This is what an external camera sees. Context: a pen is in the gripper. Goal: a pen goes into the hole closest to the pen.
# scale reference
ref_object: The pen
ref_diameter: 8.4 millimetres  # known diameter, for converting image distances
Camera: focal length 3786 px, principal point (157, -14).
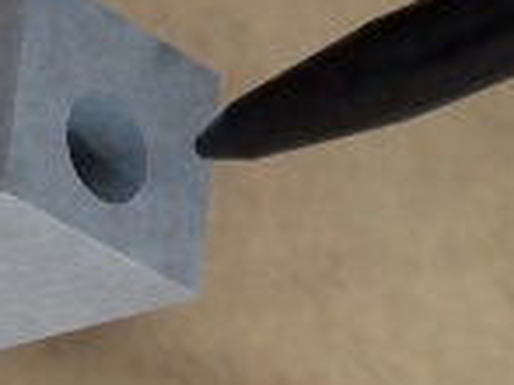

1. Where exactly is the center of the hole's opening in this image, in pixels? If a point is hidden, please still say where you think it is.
(107, 146)
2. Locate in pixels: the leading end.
(200, 148)
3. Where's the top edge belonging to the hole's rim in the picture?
(90, 89)
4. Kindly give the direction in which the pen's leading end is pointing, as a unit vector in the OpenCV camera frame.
[-0.72, 0.33, 0.61]
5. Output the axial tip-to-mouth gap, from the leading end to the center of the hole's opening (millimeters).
9.7
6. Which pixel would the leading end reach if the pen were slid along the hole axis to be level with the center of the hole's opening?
(110, 174)
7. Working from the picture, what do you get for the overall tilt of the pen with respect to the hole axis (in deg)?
5.0
